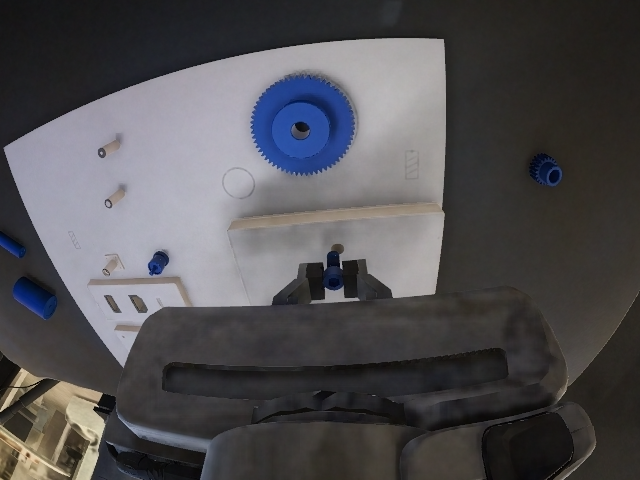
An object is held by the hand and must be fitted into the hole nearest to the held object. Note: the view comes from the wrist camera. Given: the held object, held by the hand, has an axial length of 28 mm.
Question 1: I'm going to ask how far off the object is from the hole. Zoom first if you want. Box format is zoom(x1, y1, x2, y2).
zoom(270, 220, 370, 320)
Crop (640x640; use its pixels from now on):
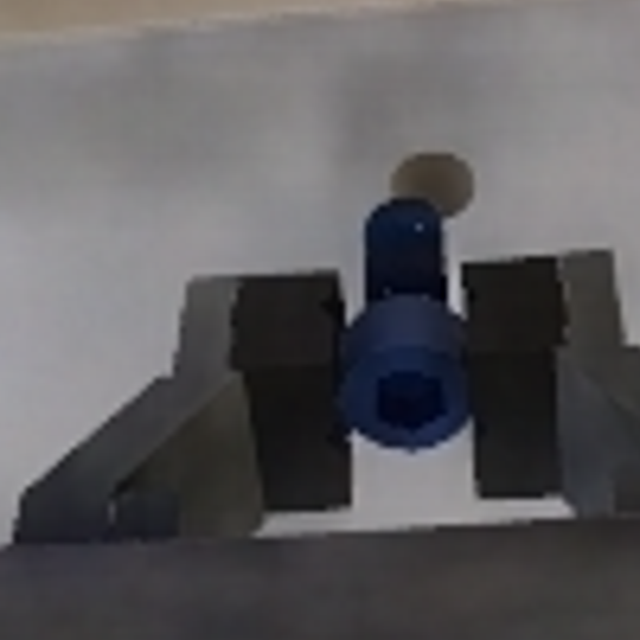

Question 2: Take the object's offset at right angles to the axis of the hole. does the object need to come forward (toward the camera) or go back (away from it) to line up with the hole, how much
back, 1.7 mm

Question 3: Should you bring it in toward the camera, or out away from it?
Out away from it

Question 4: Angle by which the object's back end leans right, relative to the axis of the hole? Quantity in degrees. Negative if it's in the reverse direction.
-1

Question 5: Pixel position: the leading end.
(404, 225)

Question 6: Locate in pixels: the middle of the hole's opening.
(432, 187)

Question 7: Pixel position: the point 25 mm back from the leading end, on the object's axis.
(402, 380)

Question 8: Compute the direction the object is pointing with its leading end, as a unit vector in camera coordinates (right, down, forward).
[0.04, -0.54, 0.84]

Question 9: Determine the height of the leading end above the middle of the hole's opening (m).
0.0097 m

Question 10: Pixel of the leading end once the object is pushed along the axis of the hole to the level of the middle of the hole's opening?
(403, 174)

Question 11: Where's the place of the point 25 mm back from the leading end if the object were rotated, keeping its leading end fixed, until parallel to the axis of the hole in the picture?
(406, 378)

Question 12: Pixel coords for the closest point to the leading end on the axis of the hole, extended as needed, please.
(434, 238)
